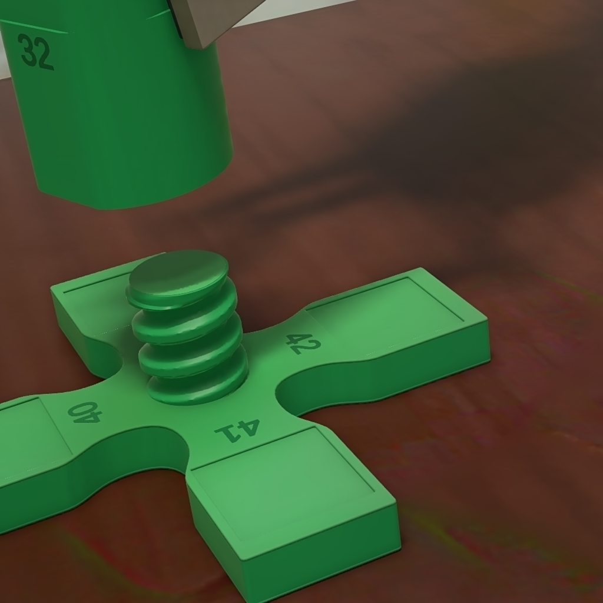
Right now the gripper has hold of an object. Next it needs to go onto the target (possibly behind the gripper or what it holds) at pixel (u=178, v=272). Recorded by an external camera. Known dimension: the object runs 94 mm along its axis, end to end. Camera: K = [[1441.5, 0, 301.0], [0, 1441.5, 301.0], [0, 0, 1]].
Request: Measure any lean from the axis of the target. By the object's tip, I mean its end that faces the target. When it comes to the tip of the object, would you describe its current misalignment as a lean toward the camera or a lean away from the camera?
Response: Away
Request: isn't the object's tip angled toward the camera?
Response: no
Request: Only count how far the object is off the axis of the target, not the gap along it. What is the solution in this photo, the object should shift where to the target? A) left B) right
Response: B
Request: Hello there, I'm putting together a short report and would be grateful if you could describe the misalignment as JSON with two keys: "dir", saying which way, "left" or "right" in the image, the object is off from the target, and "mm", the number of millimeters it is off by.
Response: {"dir": "left", "mm": 4.7}
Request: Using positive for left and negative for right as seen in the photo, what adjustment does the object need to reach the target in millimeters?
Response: -4.7 mm
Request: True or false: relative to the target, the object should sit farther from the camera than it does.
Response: False
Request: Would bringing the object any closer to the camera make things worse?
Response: No
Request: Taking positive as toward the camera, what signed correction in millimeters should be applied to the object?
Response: +8.1 mm
